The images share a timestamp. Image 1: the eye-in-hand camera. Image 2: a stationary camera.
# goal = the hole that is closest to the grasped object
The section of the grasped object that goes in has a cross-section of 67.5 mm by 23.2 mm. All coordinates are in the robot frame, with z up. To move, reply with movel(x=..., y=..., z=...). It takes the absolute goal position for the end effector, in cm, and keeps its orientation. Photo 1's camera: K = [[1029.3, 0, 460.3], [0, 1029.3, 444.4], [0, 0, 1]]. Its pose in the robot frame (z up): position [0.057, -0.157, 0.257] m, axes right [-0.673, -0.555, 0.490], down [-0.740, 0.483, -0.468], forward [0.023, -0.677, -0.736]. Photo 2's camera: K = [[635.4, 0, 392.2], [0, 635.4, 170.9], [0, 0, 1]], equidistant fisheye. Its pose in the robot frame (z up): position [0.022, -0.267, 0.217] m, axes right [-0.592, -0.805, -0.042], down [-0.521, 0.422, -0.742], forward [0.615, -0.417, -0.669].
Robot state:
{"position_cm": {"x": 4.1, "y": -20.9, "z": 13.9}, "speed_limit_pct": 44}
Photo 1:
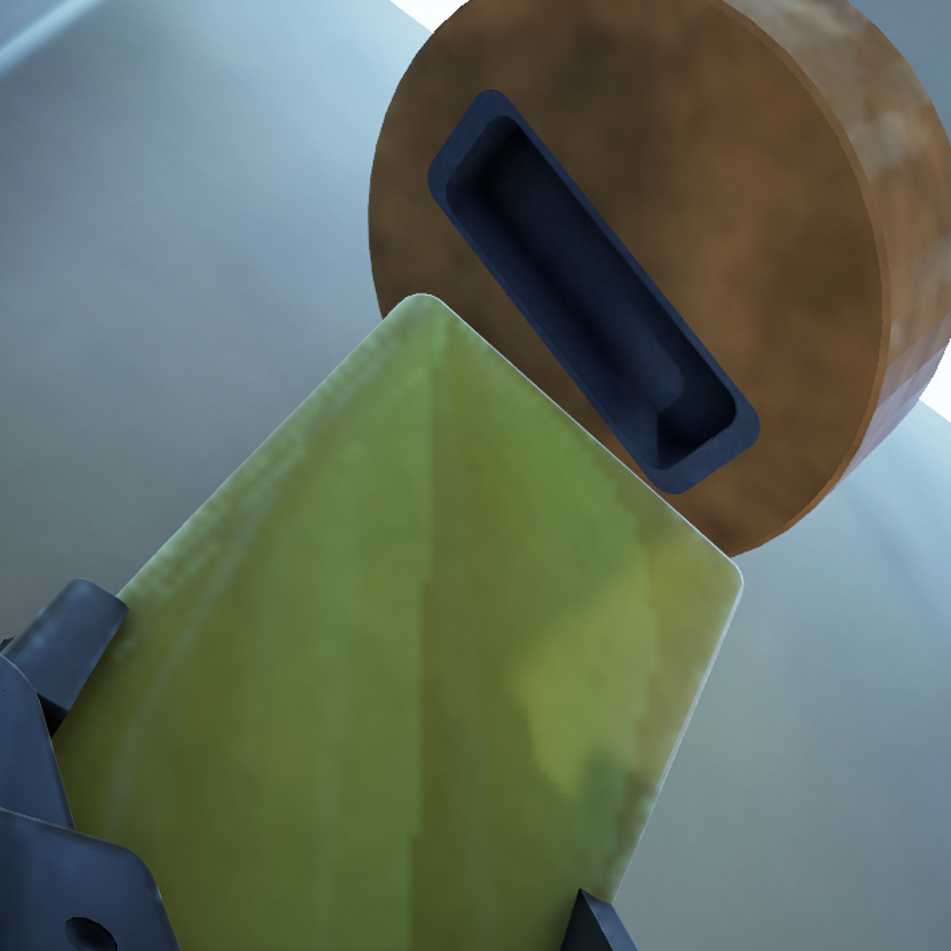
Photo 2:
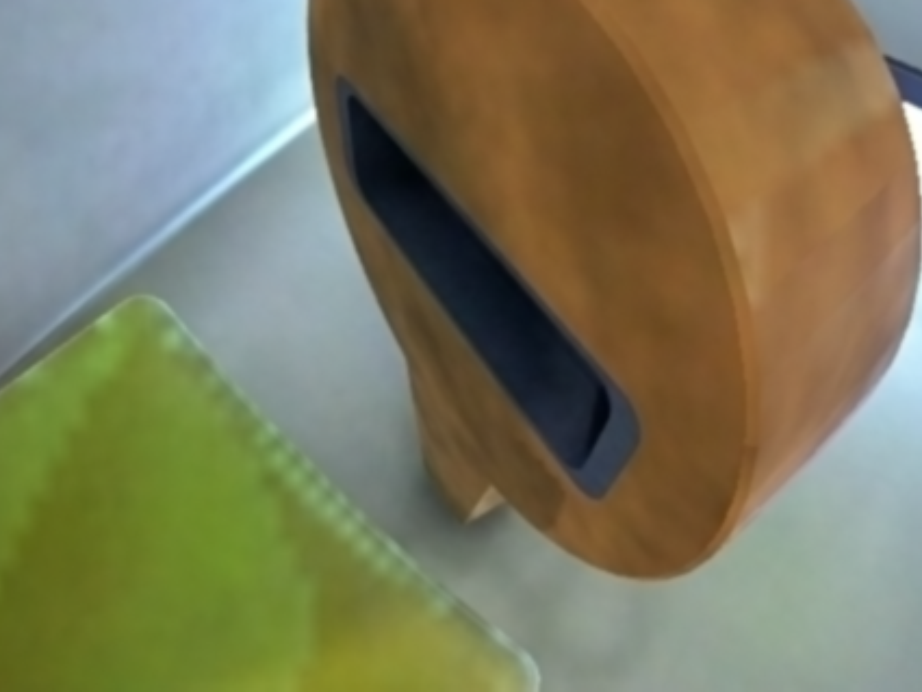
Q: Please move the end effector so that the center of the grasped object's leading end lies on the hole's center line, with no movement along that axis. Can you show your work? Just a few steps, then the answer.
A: Now at {"x": 4.1, "y": -20.9, "z": 13.9}
Move by {"x": 2.2, "y": -0.3, "z": 0.0}
x: 4.1 + 2.2 = 6.3
y: -20.9 - 0.3 = -21.2
z: 13.9 + 0.0 = 13.9
Answer: movel(x=6.3, y=-21.2, z=13.9)
